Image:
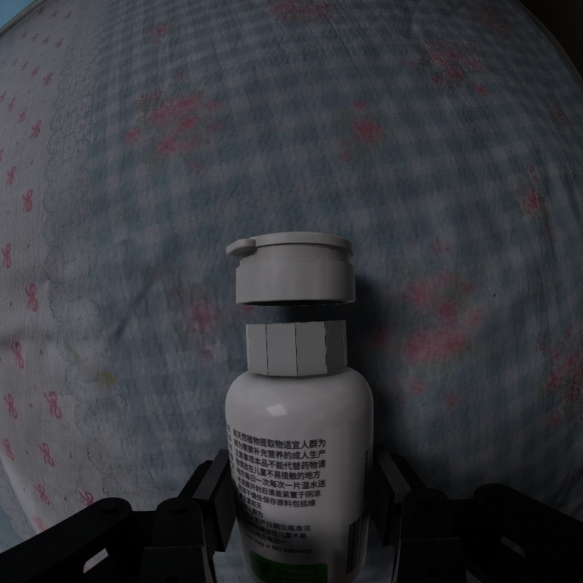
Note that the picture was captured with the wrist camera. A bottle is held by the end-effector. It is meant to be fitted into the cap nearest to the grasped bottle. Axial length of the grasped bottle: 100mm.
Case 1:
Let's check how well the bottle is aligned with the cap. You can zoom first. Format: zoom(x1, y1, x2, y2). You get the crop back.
zoom(100, 233, 450, 583)
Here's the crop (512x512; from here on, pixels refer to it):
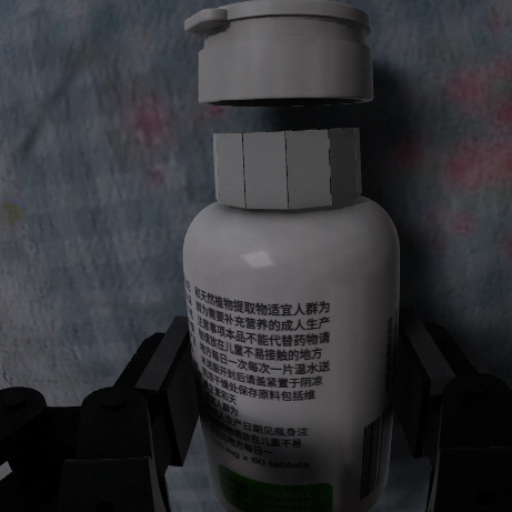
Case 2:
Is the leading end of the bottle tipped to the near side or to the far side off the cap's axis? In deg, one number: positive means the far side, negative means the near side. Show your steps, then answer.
If it were straight, the bottle would be seen about 91° from end-on
It's seen about 90° from end-on
Its tail end leans 91 - 90 = 1° to the near side, so its leading end points to the far side
=> 1
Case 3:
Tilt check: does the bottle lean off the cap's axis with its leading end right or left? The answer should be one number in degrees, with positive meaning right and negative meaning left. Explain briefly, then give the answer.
Leading end at (285, 130)
50 mm back along its center line: (293, 338)
If it were straight, that would be at (289, 337)
The difference has a component of 4.1 px right
At about 4.22 px/mm, that's 4.1 / 4.22 = 1.0 mm
Its tail end leans asin(1.0 / 50) = 1° that way, so its leading end points left
=> -1
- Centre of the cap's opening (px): (286, 102)
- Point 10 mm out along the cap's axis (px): (286, 148)
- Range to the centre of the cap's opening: 9.6 cm
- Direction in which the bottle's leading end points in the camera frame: [-0.04, -0.99, 0.10]
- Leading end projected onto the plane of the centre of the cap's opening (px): (285, 103)
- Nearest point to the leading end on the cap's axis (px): (286, 130)
